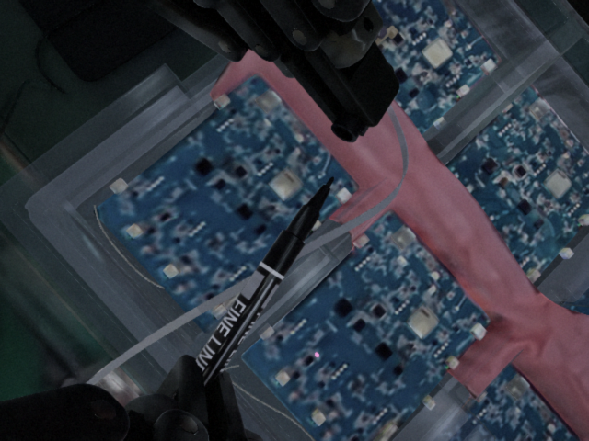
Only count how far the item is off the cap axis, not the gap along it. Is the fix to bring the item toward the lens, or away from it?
Away from the lens, 2.1 mm.
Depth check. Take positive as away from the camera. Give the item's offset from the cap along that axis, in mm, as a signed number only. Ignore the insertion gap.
-2.1
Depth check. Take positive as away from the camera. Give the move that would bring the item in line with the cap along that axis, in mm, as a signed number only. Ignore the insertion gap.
+2.1
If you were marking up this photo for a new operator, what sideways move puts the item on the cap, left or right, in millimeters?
Left, 5.8 mm
